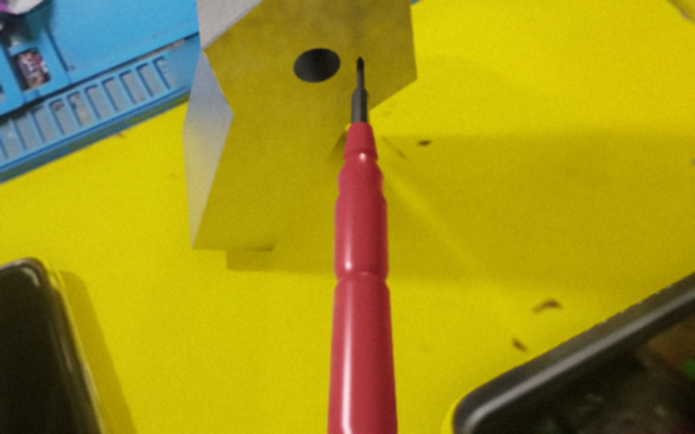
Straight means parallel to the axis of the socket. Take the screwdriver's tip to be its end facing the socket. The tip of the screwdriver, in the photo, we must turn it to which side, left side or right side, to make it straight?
left
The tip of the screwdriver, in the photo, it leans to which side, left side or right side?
right
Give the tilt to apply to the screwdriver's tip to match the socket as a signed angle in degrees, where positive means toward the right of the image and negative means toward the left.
-10.8°
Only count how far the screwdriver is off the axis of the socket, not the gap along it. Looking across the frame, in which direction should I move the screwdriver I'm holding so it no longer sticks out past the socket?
To the left.
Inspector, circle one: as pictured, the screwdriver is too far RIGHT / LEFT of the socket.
Right
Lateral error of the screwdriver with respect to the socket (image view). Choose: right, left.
Right
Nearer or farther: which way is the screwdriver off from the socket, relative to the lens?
Nearer
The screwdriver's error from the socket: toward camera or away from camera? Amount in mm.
Toward camera, 1.8 mm.
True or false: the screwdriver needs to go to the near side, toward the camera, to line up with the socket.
False
